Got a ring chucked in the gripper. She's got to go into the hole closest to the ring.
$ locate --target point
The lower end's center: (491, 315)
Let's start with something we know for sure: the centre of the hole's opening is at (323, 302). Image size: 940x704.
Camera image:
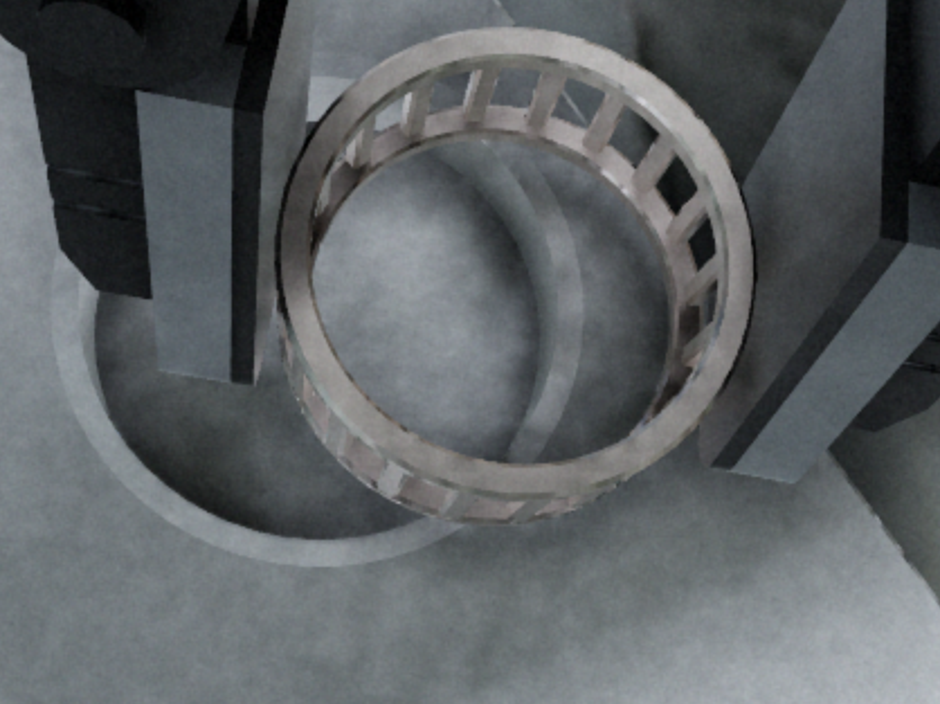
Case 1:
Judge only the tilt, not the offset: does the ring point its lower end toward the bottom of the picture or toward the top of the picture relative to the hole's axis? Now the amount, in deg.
up, 0.2 degrees
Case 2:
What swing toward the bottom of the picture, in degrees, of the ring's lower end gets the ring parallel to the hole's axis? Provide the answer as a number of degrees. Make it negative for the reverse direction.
0.2
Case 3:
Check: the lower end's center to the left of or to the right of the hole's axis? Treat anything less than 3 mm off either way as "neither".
right
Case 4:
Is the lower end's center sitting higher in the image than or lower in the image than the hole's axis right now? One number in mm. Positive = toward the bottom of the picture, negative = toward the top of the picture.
2
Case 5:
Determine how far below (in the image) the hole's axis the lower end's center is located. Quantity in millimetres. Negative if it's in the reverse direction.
2
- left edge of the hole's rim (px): (78, 294)
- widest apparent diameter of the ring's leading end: 424 px
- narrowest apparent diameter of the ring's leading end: 407 px
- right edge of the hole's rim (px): (558, 311)
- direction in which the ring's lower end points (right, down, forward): [-0.16, 0.16, 0.97]
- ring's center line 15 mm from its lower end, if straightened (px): (515, 266)
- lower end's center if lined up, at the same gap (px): (324, 291)
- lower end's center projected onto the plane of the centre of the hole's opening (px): (485, 326)
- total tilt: 0.4 degrees
